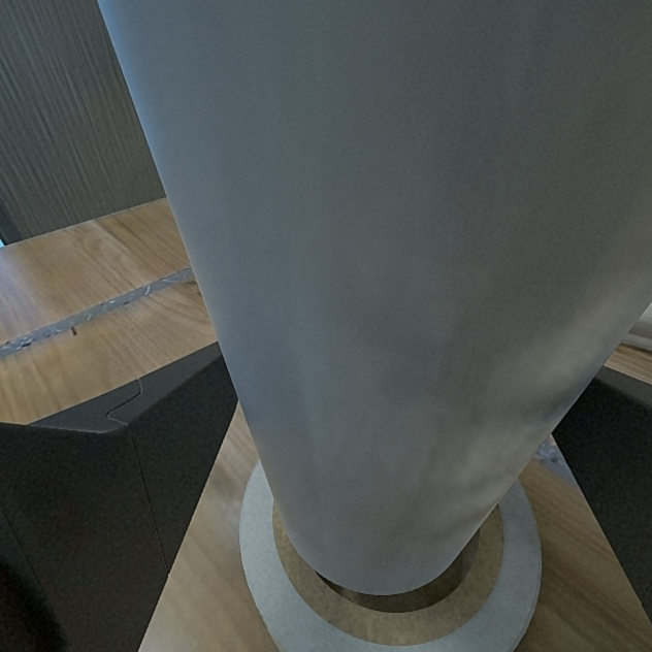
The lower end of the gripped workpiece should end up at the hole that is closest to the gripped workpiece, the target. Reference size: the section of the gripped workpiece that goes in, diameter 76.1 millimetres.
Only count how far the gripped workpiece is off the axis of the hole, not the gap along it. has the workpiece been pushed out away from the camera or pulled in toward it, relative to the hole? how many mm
pulled in toward the camera, 5.1 mm

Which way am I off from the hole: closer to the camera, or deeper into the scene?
Closer to the camera.

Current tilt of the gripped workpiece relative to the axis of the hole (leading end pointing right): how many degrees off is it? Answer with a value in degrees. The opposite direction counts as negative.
-1.4

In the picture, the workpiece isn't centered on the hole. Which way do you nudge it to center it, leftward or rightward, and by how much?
Rightward, 5.5 mm

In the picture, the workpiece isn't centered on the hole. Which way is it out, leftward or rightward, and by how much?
Leftward, 5.5 mm
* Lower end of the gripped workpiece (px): (372, 485)
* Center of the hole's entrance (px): (384, 502)
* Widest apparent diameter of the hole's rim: 195 px
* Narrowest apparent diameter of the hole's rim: 176 px
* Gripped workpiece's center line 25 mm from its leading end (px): (376, 448)
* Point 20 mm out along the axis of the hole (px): (387, 478)
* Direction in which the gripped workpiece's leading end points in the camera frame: [0.01, 0.78, 0.63]

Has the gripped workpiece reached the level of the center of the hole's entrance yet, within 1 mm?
No
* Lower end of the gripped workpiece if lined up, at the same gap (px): (387, 475)
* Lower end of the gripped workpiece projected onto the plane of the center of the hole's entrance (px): (370, 512)
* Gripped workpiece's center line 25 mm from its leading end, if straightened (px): (375, 448)
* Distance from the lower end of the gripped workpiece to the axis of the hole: 7.5 mm
